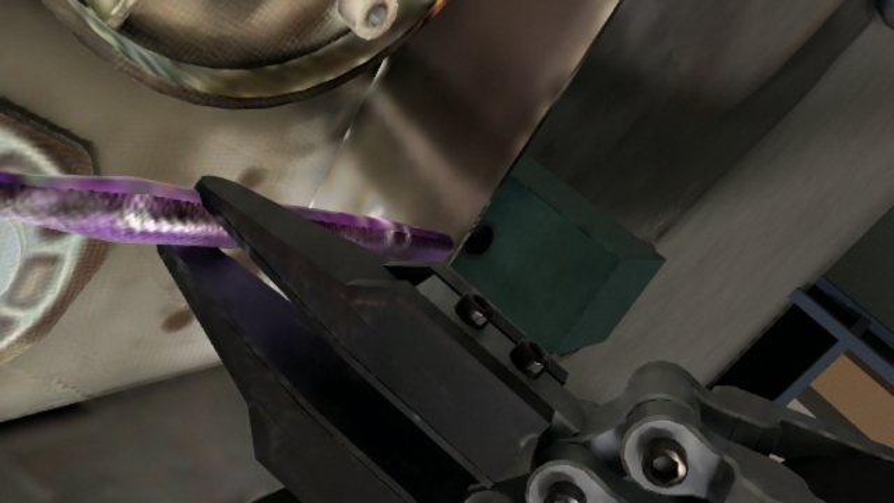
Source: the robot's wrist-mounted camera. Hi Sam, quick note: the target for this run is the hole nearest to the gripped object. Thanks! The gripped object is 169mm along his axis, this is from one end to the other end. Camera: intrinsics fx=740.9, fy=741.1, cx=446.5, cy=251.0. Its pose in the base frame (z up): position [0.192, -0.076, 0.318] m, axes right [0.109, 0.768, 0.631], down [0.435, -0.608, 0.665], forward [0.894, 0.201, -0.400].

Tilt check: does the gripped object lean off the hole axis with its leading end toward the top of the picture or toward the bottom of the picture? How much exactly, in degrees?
3 deg down
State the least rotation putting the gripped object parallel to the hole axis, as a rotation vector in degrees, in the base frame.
[1, -1, 5]
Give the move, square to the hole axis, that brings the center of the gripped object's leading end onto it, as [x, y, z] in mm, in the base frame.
[-0.3, 0.4, -3.4]
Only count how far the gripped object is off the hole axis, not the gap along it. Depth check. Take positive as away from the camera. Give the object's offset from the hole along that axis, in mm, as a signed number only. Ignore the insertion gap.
-2
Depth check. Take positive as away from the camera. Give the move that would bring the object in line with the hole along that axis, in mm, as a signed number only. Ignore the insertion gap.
+2
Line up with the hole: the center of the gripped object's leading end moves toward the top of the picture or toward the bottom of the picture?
up
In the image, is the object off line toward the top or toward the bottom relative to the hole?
Toward the bottom
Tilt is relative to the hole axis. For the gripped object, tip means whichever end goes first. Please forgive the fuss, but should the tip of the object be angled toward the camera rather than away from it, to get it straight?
Yes
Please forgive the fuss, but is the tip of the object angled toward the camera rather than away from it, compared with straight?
No
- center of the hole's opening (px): (478, 240)
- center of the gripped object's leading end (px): (449, 249)
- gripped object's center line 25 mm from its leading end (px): (397, 243)
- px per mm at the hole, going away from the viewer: 3.2
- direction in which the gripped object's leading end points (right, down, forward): [0.46, 0.05, 0.89]
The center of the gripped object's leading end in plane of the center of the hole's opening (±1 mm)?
no
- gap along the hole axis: 19 mm
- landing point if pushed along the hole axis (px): (486, 250)
